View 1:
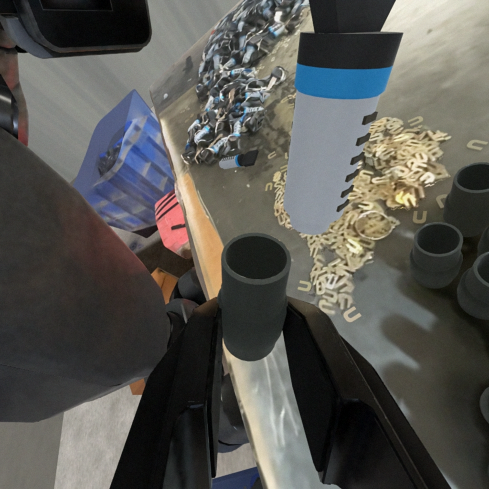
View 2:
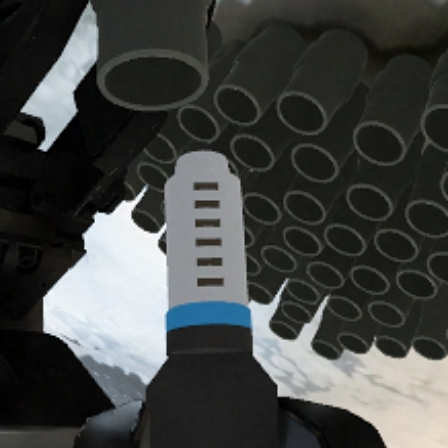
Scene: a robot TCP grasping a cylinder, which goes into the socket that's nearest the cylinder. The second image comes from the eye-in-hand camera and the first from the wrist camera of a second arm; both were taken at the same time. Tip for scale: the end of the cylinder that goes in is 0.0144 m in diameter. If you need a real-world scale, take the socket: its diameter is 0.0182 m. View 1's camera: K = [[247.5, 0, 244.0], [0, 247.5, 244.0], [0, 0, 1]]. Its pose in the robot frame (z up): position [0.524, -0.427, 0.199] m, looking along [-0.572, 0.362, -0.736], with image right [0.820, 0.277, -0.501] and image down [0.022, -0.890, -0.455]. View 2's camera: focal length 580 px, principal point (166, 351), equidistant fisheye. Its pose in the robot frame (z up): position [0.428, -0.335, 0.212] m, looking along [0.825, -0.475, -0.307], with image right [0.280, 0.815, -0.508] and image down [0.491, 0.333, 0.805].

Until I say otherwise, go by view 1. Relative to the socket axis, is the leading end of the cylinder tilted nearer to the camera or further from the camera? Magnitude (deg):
0°
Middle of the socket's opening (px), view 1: (256, 254)
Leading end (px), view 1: (309, 222)
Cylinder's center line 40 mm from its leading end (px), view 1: (353, 15)
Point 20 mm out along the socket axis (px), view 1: (260, 196)
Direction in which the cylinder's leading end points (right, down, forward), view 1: [0.00, 0.75, 0.67]
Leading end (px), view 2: (201, 162)
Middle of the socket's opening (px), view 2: (152, 84)
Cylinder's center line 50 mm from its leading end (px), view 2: (212, 422)
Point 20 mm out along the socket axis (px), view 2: (155, 177)
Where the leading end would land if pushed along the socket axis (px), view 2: (198, 109)
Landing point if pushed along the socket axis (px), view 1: (301, 256)
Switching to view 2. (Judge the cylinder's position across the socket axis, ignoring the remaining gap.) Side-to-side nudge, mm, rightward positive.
-8.7 mm
